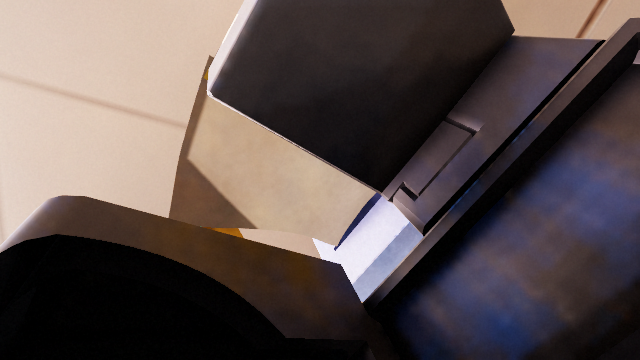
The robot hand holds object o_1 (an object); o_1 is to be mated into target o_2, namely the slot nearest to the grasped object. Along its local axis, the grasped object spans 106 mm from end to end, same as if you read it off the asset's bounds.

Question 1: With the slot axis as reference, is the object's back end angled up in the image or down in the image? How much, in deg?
down, 2°

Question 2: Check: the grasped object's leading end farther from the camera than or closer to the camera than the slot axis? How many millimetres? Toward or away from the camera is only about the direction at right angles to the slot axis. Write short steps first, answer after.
Leading end at (364, 209), slot at (362, 212)
Gap along the axis ≈ 2.1 mm
Pushed straight in, it lands at (367, 210)
Its miss has a component of 3.2 px closer to the camera
Scale that way ≈ 1.25 px/mm
Offset = 3.2 / 1.25 = 2.6 mm
=> closer, 2.6 mm

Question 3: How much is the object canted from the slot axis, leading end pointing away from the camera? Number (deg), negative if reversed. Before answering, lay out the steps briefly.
If it were straight, the object would be seen about 44° from end-on
It's seen about 36° from end-on
Its back end leans 44 - 36 = 8° closer to the camera, so its leading end points farther from the camera
=> 8
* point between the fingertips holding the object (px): (254, 160)
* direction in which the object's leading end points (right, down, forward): [0.67, 0.32, 0.67]
